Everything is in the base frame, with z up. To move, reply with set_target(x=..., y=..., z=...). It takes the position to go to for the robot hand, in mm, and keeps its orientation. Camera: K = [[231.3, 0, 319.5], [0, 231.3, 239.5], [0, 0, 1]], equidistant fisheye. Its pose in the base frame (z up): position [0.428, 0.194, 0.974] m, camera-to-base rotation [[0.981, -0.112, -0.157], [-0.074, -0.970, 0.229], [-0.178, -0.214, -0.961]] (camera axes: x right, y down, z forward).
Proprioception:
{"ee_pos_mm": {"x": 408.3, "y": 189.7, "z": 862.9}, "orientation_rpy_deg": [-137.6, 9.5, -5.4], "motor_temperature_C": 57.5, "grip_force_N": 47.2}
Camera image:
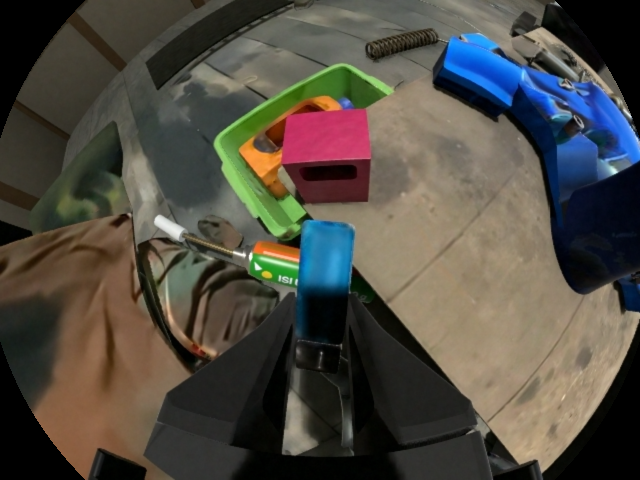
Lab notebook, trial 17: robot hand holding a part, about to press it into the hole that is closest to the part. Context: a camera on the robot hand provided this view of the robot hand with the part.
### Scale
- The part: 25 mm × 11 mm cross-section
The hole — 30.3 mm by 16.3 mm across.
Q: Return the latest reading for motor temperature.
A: 57.5 C
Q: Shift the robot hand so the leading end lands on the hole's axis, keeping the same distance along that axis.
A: set_target(x=406.9, y=189.8, z=859.4)
